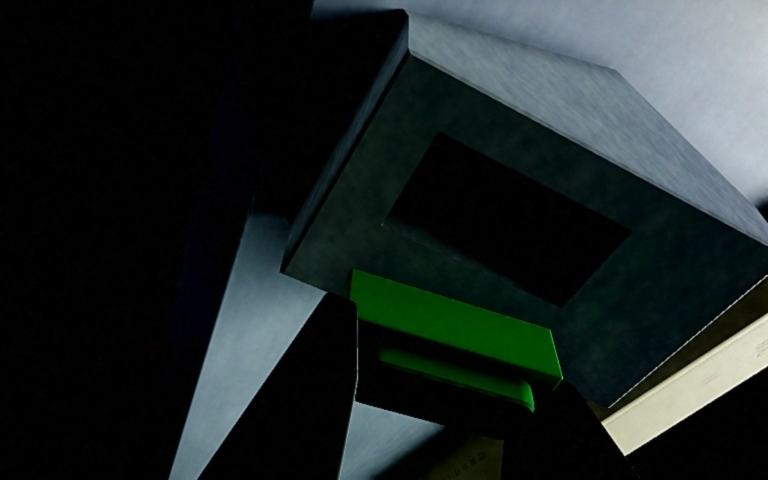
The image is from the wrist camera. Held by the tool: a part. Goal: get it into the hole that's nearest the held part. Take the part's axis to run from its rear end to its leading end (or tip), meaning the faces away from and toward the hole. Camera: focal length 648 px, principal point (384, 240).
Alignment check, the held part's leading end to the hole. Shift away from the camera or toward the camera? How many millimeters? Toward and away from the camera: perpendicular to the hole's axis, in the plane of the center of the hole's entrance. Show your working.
Leading end at (436, 329), hole at (506, 228)
Gap along the axis ≈ 13.5 mm
Pushed straight in, it lands at (434, 266)
Its miss has a component of 30.5 px away from the camera
Scale that way ≈ 5.23 px/mm
Offset = 30.5 / 5.23 = 5.8 mm
So: Toward, 5.8 mm

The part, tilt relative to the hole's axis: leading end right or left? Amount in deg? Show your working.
Leading end at (436, 329)
10 mm back along its center line: (437, 387)
If it were straight, that would be at (438, 386)
The difference has a component of 1.3 px left
At about 7.95 px/mm, that's 1.3 / 7.95 = 0.2 mm
Its rear end leans asin(0.2 / 10) = 1° that way, so its leading end points right
So: Right, 1°

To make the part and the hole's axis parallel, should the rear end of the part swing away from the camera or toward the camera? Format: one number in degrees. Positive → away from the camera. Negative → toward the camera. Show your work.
If it were straight, the part would be seen about 45° from end-on
It's seen about 47° from end-on
Its rear end leans 47 - 45 = 2° away from the camera, so its leading end points toward the camera
So: -2

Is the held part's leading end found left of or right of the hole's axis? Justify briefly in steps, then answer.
Leading end at (436, 329), hole at (506, 228)
Gap along the axis ≈ 13.5 mm
Pushed straight in, it lands at (434, 266)
Its miss has a component of 76.0 px left
Scale that way ≈ 6.69 px/mm
Offset = 76.0 / 6.69 = 11.4 mm
So: Left

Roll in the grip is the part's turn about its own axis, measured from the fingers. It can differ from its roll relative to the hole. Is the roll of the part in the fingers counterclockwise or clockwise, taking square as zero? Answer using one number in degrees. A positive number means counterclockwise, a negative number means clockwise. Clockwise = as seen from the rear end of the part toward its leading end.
6

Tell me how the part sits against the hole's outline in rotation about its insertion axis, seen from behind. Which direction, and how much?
Counterclockwise, 8 degrees

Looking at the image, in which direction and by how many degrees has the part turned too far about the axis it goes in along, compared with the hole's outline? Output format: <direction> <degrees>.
counterclockwise 8

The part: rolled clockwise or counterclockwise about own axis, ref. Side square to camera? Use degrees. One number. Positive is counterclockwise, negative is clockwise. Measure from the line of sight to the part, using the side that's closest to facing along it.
-24

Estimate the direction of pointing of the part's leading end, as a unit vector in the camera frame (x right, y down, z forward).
[0.05, -0.63, 0.78]

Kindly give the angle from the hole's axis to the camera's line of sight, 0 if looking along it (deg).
37°

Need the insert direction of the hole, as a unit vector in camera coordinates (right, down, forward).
[0.03, -0.60, 0.80]

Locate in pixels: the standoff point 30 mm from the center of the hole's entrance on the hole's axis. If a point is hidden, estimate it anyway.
(537, 388)

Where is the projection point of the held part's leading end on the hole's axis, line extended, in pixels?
(518, 289)

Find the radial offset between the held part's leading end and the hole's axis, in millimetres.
12.8 mm
